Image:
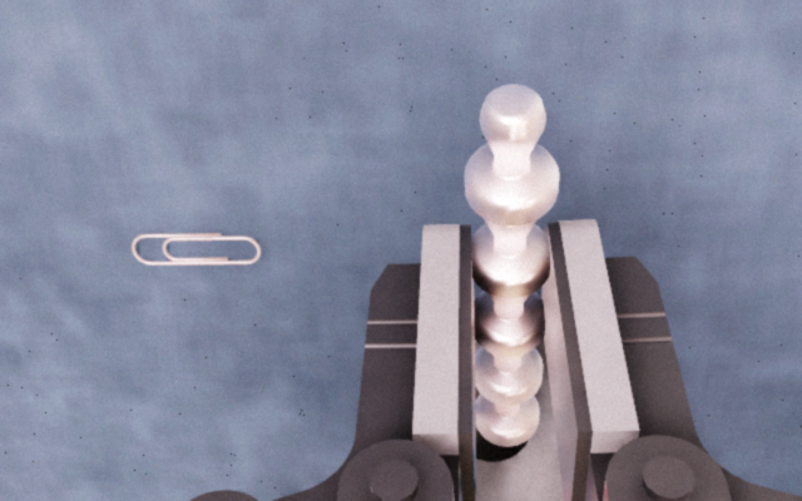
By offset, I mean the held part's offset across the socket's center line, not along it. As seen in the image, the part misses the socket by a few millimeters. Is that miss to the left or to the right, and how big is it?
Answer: To the right, 2.6 mm
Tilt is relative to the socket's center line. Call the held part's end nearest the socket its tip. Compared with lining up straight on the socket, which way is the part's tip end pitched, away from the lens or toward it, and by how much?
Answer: Toward the lens, 8.0°
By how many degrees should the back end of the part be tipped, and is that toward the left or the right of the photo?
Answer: 4.1°, toward the left.
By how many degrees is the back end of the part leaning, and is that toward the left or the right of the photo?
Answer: 4.1°, toward the right.
